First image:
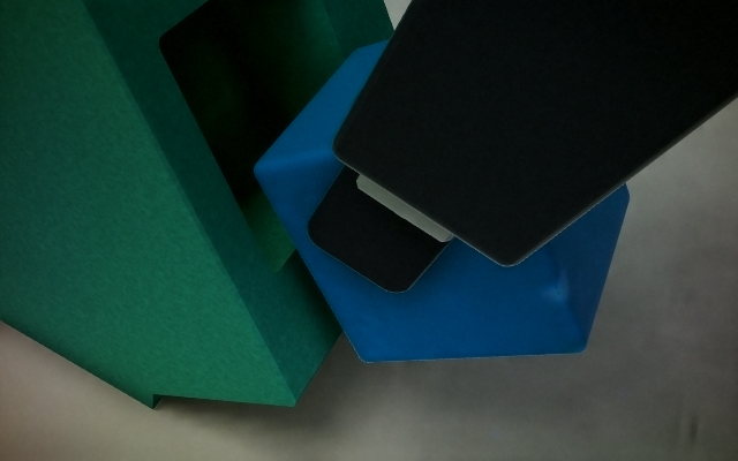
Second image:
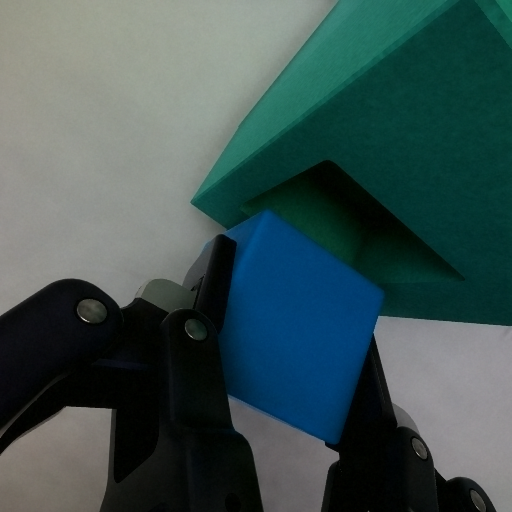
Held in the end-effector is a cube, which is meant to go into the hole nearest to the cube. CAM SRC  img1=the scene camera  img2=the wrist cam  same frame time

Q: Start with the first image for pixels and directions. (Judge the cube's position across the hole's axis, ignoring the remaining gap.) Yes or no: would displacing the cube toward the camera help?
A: Yes
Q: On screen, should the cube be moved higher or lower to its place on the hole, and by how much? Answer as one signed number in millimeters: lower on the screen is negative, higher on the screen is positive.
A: +23 mm
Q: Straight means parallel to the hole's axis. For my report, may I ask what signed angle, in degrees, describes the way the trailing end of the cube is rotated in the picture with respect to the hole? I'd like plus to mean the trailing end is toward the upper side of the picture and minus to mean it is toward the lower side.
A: +5°
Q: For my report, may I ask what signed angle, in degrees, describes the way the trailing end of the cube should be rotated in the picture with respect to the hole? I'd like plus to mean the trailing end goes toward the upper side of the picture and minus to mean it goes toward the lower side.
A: -5°
